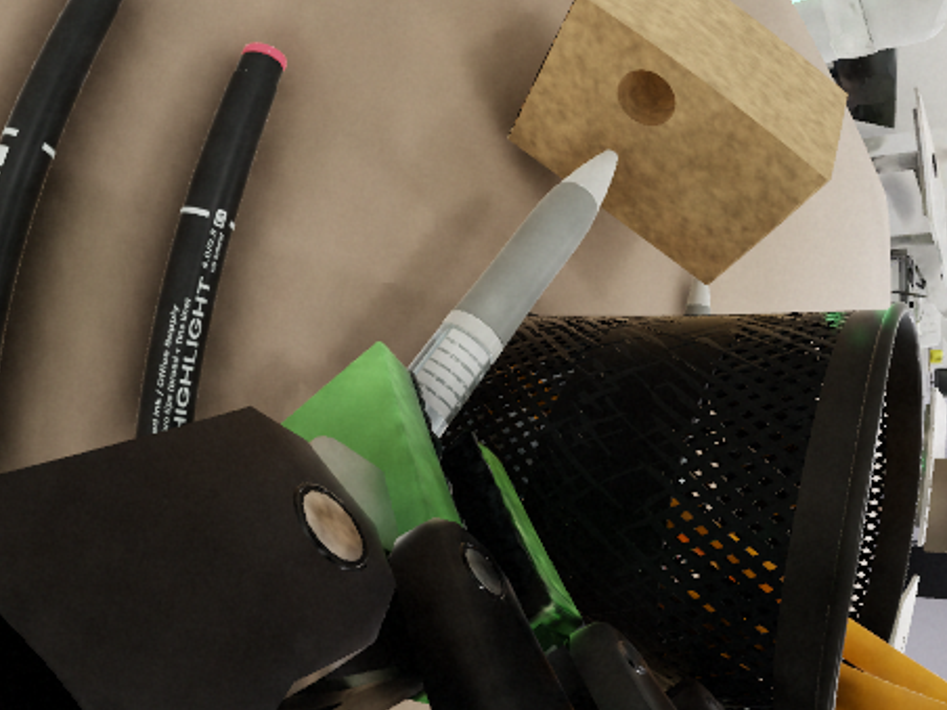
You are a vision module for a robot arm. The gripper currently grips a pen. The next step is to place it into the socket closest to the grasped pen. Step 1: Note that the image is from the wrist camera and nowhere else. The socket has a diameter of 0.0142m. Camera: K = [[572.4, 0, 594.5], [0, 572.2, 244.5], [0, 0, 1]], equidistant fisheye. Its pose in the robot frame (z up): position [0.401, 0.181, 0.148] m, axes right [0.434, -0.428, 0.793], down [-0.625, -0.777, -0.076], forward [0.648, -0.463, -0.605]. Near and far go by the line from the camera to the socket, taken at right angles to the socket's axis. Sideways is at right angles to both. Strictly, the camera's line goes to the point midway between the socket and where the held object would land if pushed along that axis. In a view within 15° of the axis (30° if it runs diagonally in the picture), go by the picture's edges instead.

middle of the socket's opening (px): (645, 98)
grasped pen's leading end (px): (611, 155)
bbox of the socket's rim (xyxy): [617, 69, 675, 125]
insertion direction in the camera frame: [0.43, -0.63, 0.65]
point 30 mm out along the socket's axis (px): (586, 168)
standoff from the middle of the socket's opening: 14.3 mm
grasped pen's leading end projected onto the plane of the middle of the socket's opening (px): (636, 124)
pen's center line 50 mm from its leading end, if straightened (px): (481, 320)
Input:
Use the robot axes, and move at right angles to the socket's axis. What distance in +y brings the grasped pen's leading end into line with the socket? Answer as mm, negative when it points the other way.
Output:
5.7
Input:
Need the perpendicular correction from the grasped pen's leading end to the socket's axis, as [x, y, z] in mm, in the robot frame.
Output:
[0.0, 5.7, 5.3]
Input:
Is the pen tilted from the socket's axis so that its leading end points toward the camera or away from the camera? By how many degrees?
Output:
toward, 5 degrees
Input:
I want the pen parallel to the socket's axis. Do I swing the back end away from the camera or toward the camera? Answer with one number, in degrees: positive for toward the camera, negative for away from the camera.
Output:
5
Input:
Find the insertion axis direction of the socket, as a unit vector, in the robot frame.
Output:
[1.00, 0.00, 0.00]
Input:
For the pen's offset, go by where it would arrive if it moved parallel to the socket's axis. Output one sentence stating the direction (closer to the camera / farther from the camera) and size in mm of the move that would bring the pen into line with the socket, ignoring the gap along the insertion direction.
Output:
Move it 7.5 mm closer to the camera.
